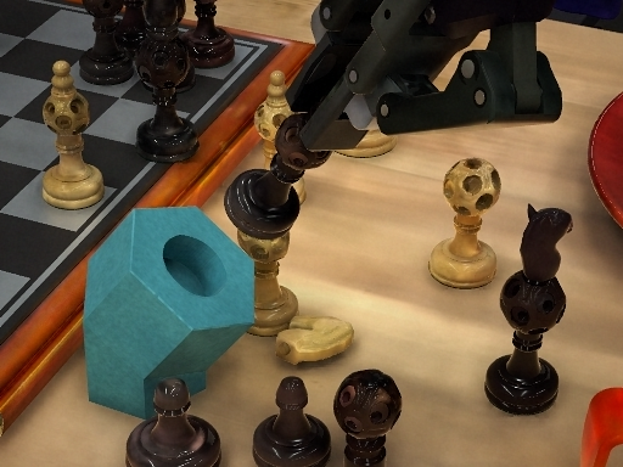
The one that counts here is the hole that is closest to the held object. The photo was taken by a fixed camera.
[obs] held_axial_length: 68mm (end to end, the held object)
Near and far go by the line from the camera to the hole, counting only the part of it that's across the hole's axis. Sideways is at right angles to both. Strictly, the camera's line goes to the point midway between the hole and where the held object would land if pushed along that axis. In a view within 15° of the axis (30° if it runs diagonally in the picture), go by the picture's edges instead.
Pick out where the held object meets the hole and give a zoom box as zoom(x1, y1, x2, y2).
zoom(130, 140, 380, 390)
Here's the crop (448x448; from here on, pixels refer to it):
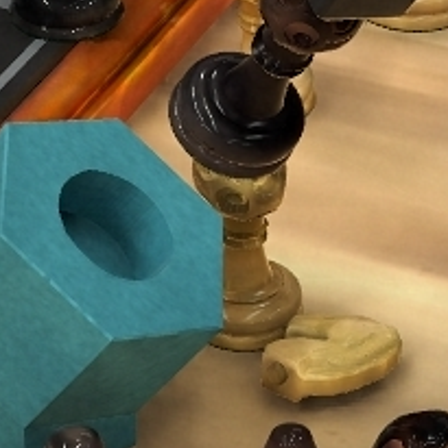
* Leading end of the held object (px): (229, 125)
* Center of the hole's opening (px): (116, 224)
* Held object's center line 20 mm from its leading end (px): (267, 69)
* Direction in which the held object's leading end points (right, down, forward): [-0.40, 0.56, 0.73]
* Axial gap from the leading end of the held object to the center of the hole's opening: 47.7 mm
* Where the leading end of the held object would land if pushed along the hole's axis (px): (107, 251)
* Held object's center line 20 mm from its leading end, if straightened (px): (284, 68)
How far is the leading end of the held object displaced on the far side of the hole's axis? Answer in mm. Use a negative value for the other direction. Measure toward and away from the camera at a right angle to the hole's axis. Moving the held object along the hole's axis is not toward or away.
-8.7
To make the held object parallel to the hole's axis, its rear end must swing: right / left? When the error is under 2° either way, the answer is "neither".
Right
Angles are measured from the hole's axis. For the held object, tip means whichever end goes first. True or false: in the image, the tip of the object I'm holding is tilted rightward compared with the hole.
True
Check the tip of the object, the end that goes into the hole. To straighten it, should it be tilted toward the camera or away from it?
Toward the camera
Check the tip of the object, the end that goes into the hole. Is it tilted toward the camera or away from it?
Away from it
